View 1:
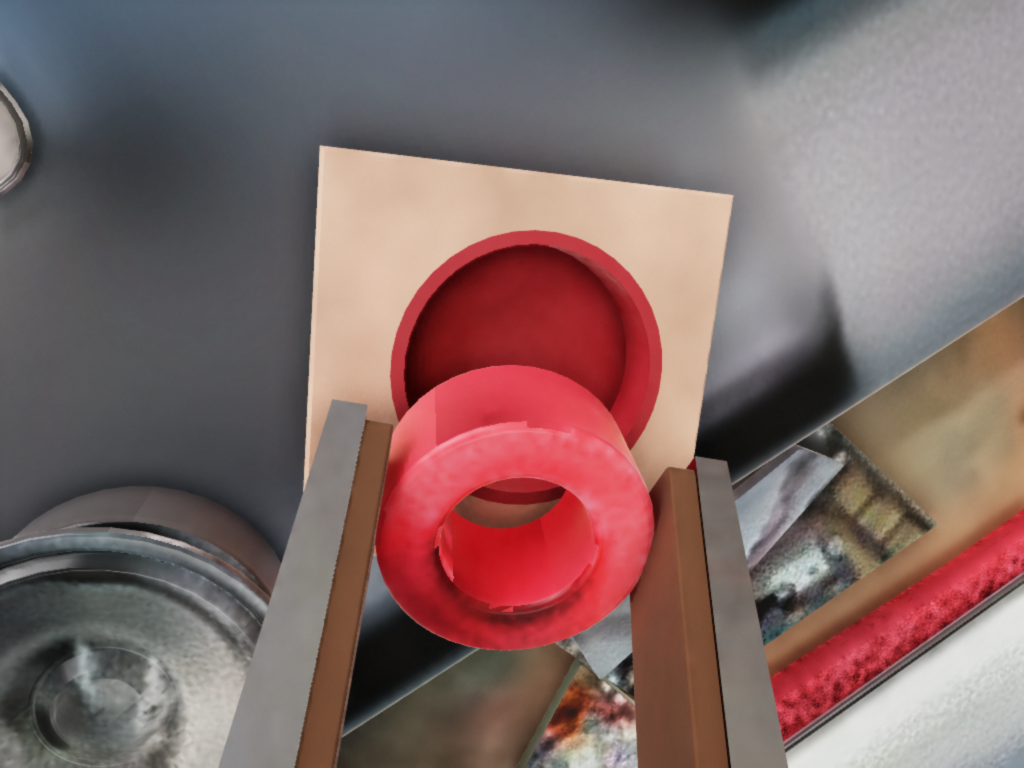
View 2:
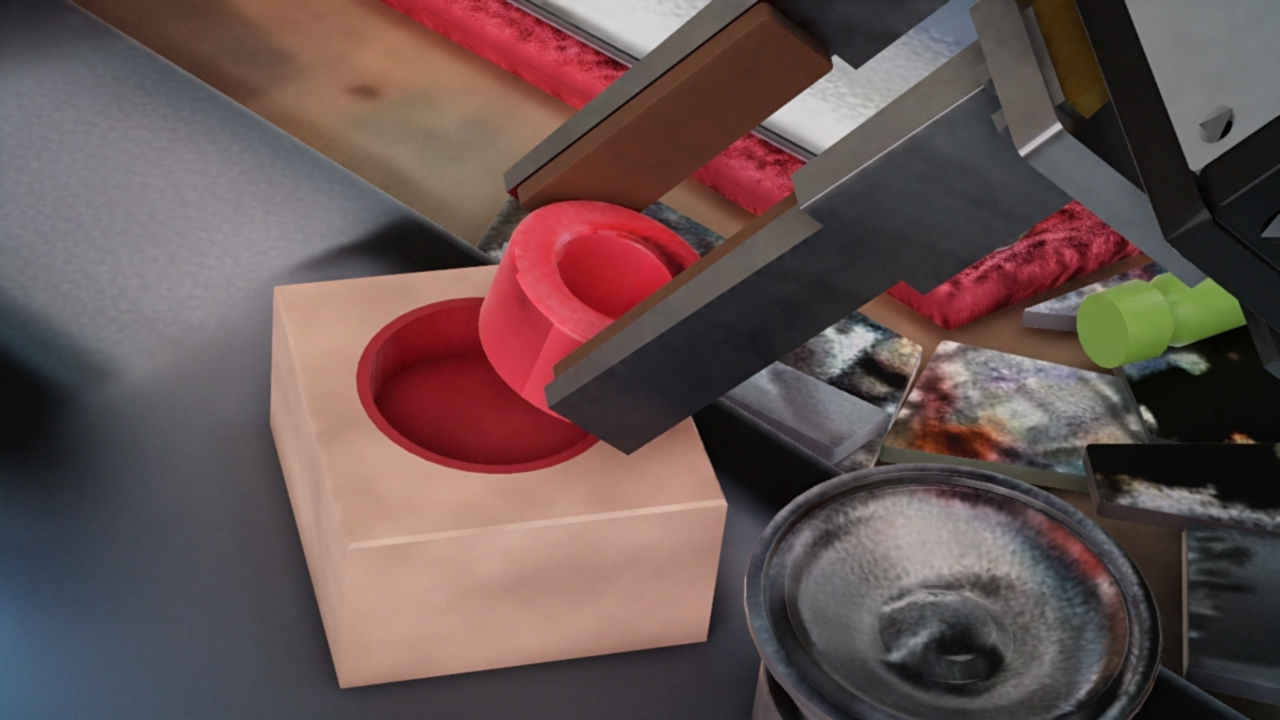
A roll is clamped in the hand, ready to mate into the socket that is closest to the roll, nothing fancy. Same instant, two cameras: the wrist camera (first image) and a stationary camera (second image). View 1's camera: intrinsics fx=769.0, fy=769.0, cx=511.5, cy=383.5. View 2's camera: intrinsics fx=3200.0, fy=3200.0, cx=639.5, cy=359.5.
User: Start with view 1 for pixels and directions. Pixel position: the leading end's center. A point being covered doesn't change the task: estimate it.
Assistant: (505, 473)

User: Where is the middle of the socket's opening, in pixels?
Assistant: (531, 372)

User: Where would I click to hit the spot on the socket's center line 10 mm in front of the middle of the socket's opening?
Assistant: (551, 388)

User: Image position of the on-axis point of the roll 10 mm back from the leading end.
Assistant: (513, 519)

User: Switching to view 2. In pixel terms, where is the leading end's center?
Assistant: (582, 352)

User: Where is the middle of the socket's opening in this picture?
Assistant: (489, 382)

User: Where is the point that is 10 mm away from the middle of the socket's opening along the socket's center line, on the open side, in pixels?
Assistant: (494, 329)

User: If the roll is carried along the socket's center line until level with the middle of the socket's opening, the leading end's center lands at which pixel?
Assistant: (577, 393)

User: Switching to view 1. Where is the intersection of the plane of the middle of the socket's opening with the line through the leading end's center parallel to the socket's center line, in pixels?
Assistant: (493, 455)

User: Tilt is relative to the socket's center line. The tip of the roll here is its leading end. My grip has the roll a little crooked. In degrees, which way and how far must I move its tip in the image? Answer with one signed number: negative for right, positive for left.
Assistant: 6.5°

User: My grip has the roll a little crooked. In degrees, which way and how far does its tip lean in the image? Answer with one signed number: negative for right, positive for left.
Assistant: -6.5°

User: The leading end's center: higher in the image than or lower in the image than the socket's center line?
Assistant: lower

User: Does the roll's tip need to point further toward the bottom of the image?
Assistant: Yes

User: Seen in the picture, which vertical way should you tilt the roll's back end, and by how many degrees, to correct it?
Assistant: Up, 12.6°

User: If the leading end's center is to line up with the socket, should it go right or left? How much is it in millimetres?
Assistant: 5 mm right

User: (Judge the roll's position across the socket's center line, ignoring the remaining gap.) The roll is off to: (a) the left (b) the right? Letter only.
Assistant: a

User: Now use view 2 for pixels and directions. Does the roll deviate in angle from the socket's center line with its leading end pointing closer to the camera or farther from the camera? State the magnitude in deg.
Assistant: 1.1 degrees farther
